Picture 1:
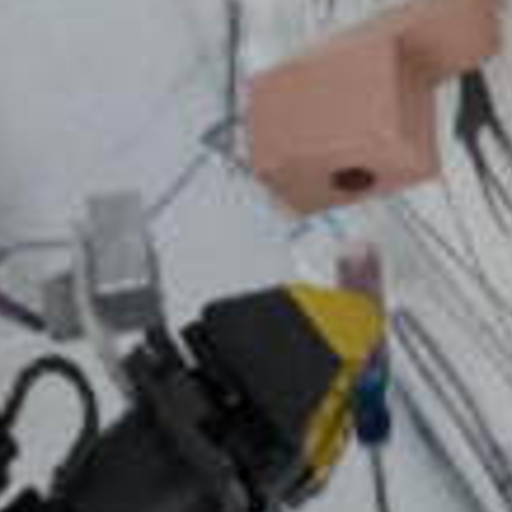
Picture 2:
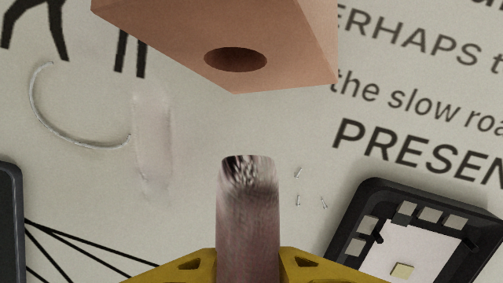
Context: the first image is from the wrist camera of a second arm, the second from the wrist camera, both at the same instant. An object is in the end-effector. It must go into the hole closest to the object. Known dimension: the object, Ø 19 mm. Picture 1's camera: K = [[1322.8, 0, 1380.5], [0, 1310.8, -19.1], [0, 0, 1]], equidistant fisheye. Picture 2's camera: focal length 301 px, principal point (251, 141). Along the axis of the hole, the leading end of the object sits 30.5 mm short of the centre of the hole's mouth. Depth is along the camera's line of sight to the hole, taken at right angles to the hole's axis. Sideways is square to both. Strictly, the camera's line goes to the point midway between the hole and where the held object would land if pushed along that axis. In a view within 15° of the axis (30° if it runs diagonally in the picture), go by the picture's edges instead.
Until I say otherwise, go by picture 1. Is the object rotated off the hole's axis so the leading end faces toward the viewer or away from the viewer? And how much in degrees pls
2° away

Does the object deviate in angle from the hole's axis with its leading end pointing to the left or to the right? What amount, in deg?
3° right

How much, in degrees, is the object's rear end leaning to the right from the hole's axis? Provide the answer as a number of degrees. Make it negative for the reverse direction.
-3

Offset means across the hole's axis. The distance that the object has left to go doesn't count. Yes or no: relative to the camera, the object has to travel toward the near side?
No
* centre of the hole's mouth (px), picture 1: (353, 179)
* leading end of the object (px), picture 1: (357, 243)
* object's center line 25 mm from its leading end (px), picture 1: (361, 302)
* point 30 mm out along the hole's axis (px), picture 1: (359, 247)
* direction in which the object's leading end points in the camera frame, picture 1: [-0.39, -0.80, 0.46]
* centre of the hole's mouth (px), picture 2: (235, 60)
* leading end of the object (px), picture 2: (247, 154)
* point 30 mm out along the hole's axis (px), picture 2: (232, 153)
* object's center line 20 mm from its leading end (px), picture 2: (247, 221)
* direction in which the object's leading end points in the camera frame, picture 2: [0.00, -0.98, 0.17]
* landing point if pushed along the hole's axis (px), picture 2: (250, 60)
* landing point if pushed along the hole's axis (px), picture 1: (352, 174)

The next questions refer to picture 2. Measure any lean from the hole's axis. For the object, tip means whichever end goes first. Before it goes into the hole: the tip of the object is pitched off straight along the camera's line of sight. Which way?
Away from the lens

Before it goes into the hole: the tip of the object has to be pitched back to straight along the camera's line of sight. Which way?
Toward the lens
